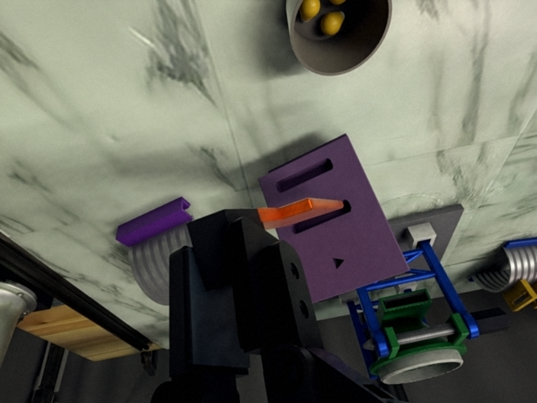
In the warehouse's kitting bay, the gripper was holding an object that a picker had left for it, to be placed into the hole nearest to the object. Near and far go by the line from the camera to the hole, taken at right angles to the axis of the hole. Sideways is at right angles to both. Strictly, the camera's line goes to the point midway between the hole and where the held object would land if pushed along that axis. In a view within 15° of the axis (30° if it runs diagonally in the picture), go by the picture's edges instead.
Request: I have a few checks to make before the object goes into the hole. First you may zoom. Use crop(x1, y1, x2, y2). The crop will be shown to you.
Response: crop(170, 70, 390, 290)
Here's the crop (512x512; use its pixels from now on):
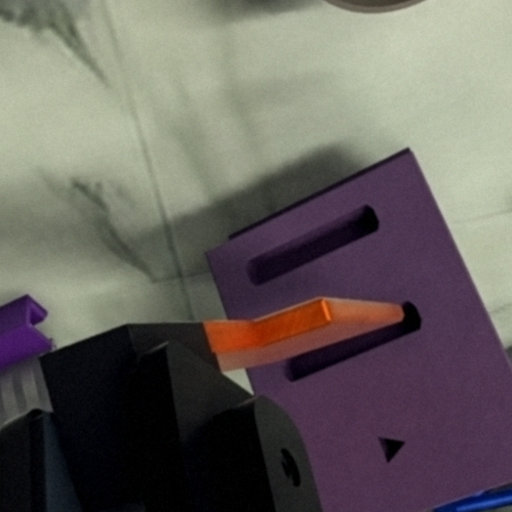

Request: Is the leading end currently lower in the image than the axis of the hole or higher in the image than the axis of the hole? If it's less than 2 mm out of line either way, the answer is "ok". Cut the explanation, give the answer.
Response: ok

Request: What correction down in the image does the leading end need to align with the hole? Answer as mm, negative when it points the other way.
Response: 0.1

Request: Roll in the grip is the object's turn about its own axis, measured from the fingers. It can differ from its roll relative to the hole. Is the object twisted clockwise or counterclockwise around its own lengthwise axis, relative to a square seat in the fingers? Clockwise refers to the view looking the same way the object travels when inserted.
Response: clockwise

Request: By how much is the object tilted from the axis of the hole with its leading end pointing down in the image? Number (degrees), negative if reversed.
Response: -8

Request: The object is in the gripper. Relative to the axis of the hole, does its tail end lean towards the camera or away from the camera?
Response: towards

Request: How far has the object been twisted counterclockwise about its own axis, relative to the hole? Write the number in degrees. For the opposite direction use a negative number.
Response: -5

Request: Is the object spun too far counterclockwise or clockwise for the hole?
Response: Clockwise
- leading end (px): (334, 333)
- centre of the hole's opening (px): (348, 342)
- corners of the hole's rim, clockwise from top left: (277, 356), (412, 298), (424, 327), (287, 384)
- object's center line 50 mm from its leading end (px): (291, 338)
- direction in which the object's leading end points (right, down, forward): [0.36, 0.01, 0.93]
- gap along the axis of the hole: 20.0 mm
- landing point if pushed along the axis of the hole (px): (347, 341)
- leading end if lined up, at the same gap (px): (334, 334)
